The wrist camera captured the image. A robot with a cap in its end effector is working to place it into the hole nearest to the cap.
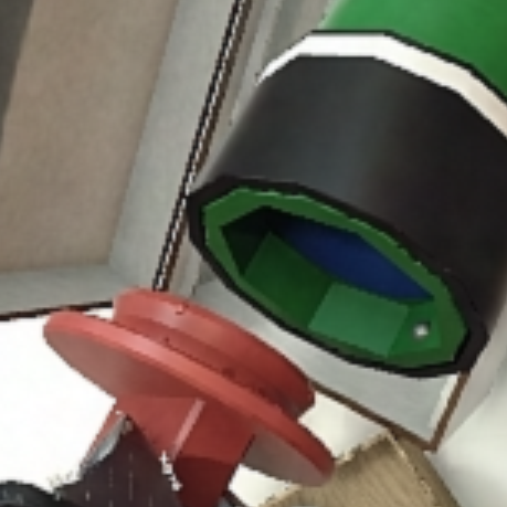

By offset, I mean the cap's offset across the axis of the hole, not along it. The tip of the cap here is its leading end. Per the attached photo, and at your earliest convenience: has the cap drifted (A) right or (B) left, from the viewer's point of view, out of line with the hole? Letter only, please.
B
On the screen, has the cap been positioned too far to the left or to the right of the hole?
It has been positioned too far to the left.
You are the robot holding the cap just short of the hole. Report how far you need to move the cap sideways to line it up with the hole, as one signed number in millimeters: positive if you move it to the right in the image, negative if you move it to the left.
+12 mm
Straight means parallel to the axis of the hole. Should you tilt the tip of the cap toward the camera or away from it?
away
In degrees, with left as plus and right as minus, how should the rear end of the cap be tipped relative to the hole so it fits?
+2°
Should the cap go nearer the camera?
Yes
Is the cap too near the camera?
No
